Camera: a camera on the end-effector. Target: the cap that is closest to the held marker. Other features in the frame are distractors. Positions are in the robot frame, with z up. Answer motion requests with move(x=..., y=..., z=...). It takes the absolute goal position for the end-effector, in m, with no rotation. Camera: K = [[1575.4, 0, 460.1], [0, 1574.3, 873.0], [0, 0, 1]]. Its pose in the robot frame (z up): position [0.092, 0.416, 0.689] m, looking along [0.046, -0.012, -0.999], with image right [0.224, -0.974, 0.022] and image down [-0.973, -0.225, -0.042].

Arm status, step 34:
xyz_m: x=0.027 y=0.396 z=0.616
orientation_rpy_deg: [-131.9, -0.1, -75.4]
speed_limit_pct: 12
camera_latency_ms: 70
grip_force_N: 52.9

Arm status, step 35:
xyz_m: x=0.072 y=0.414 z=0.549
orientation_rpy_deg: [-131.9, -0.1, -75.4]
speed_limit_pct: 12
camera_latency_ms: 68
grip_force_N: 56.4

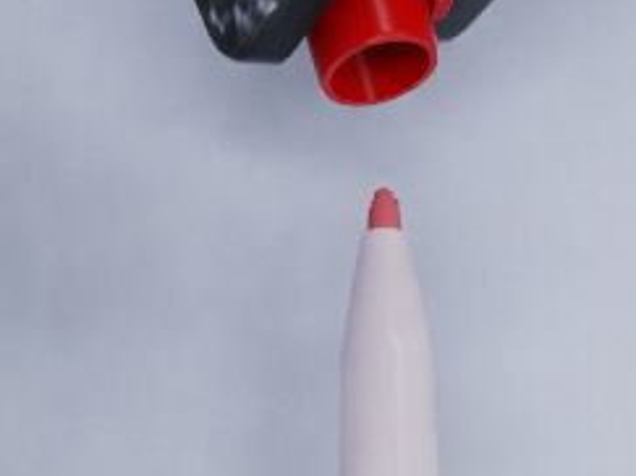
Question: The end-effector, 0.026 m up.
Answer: move(x=0.072, y=0.414, z=0.575)
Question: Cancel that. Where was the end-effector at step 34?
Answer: x=0.027 y=0.396 z=0.616
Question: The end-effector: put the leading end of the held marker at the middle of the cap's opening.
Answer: move(x=0.081, y=0.416, z=0.552)
